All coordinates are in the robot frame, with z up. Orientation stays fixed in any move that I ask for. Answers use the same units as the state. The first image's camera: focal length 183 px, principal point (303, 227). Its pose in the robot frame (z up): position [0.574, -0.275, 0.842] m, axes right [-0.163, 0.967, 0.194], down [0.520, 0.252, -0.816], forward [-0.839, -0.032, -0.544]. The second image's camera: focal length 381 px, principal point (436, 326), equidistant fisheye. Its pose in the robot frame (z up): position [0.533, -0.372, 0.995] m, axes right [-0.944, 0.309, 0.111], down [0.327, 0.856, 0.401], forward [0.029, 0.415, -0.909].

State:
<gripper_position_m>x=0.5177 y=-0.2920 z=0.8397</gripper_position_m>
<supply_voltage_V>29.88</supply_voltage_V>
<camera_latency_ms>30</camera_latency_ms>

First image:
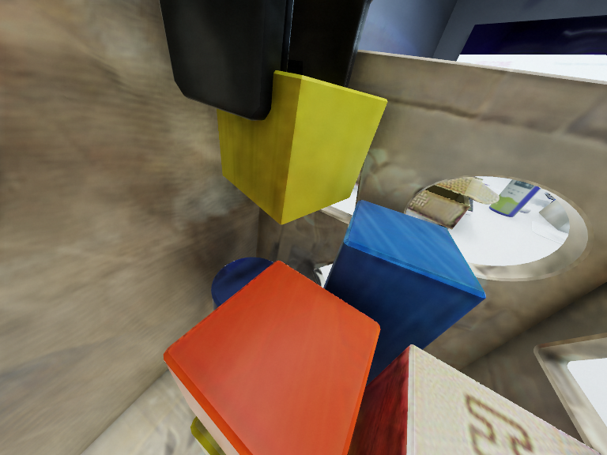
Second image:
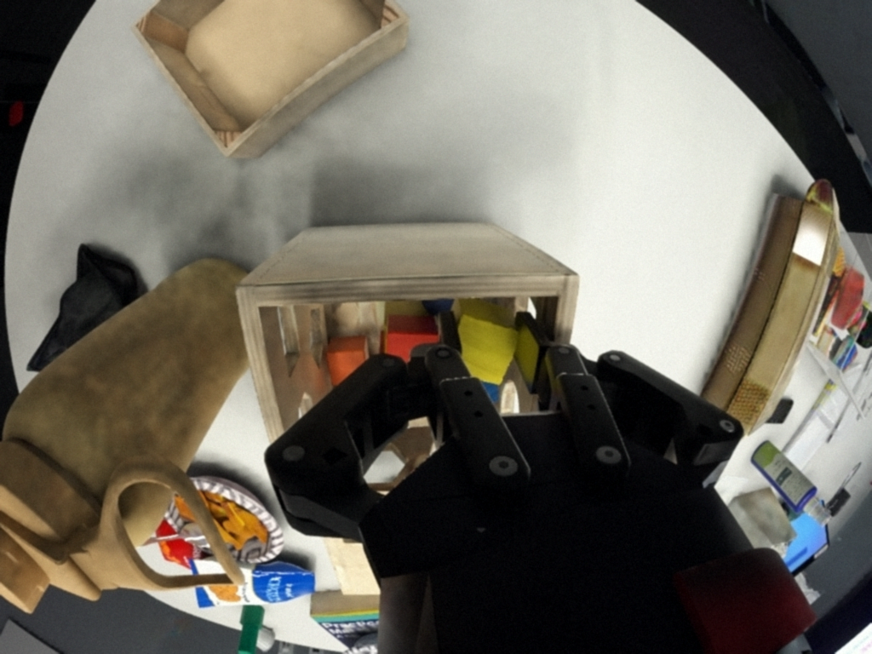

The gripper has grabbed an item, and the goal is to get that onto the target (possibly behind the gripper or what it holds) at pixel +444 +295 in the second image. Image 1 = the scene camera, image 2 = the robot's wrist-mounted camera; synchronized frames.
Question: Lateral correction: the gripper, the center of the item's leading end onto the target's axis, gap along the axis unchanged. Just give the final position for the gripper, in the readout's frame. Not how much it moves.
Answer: x=0.5262 y=-0.2989 z=0.8397
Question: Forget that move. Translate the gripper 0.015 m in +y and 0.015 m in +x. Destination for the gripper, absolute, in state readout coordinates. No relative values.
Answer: x=0.5327 y=-0.2770 z=0.8397
